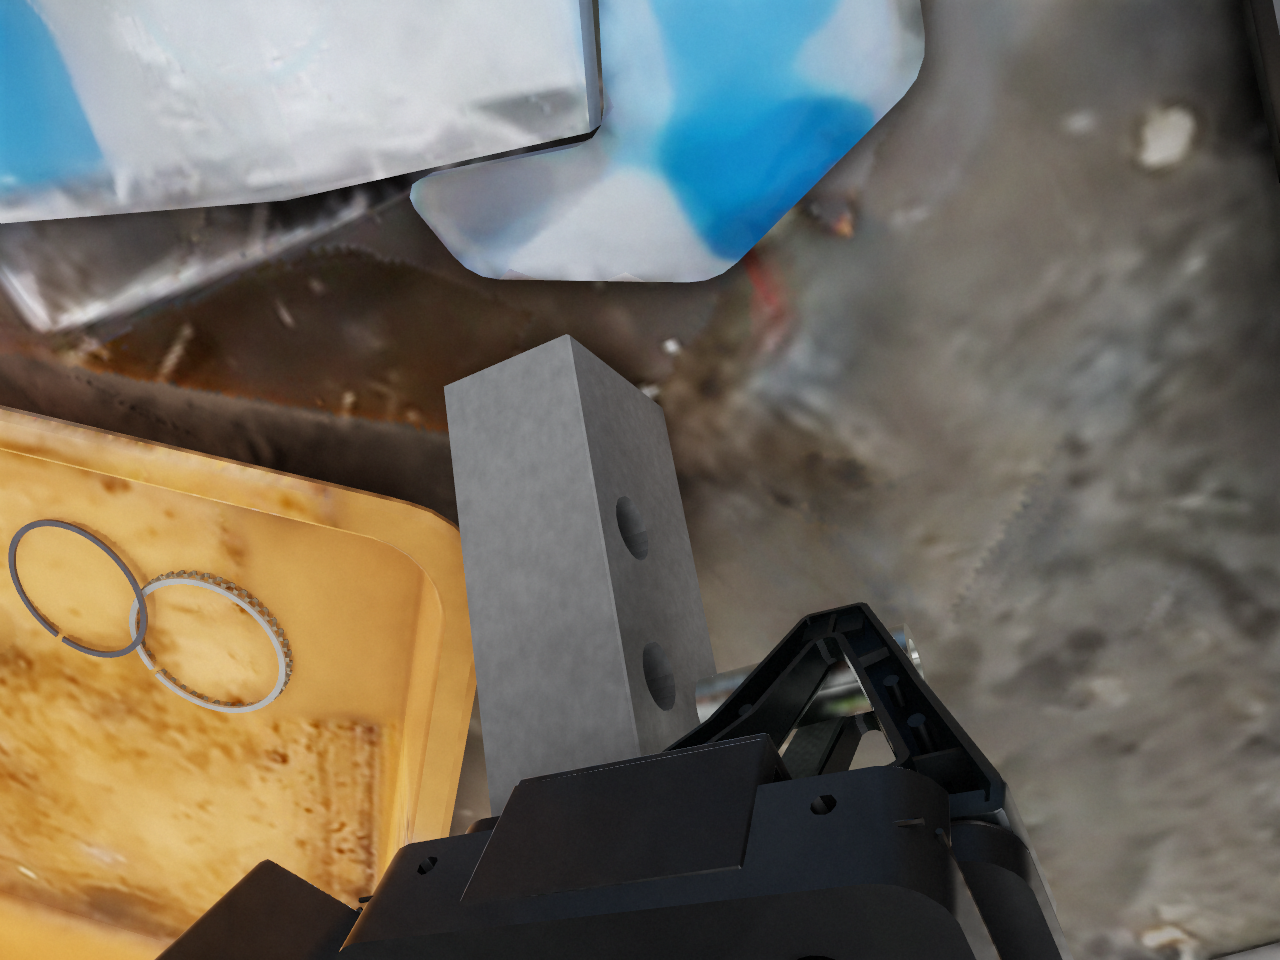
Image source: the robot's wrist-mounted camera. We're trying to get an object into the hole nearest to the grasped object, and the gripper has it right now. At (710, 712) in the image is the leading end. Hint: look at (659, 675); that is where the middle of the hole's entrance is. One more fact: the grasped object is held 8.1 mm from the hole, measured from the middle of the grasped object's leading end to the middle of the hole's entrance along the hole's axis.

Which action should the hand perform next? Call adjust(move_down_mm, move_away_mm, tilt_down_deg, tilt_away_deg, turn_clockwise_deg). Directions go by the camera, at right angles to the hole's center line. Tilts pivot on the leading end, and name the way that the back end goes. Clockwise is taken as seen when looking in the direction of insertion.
adjust(-9.6, -1.5, 0, -1, 0)
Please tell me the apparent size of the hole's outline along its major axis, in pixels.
73 px
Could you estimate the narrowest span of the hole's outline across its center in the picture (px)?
28 px
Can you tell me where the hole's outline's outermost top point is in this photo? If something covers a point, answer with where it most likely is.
(650, 640)
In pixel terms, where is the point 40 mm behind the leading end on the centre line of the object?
(905, 662)
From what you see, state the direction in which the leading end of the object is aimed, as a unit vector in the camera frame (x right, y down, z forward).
[-0.88, 0.32, 0.34]
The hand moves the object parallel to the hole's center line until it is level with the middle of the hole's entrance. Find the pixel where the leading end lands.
(674, 721)
